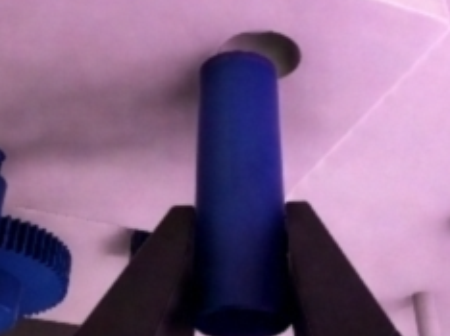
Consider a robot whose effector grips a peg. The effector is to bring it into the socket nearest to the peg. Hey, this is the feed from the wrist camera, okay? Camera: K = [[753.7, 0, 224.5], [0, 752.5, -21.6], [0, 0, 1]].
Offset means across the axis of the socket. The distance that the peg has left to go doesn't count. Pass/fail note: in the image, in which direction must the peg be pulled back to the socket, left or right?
Right
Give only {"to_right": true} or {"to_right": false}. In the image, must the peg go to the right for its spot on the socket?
{"to_right": true}
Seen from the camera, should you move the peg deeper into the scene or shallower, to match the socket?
Shallower
